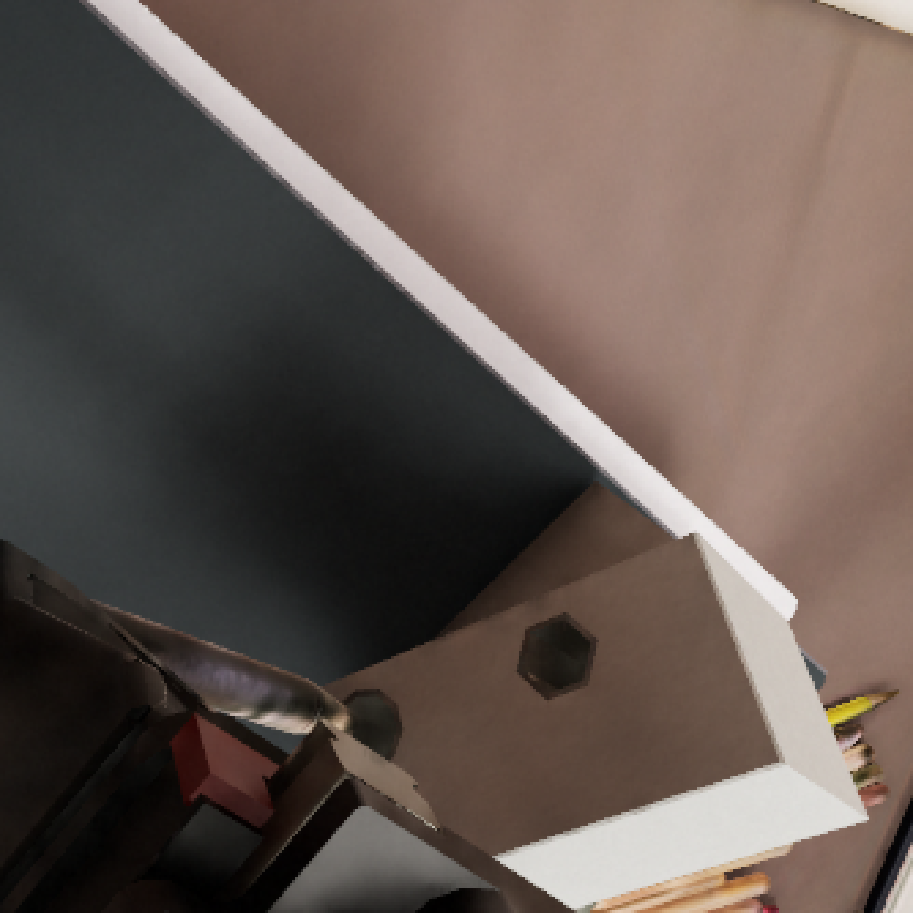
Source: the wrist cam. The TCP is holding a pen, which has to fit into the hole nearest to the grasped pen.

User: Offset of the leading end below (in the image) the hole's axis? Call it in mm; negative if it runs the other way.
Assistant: -0.5
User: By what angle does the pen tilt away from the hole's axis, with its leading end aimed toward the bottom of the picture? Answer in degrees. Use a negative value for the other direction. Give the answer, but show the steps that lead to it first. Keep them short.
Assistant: Leading end at (349, 722)
50 mm back along its center line: (182, 666)
If it were straight, that would be at (181, 658)
The difference has a component of 7.1 px toward the bottom of the picture
At about 6.55 px/mm, that's 7.1 / 6.55 = 1.1 mm
Its back end leans asin(1.1 / 50) = 1° that way, so its leading end points toward the top of the picture
Answer: -1
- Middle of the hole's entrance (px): (364, 731)
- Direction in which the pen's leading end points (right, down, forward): [0.55, 0.35, 0.76]
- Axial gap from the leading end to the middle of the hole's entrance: 2.8 mm
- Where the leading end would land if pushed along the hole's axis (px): (357, 726)
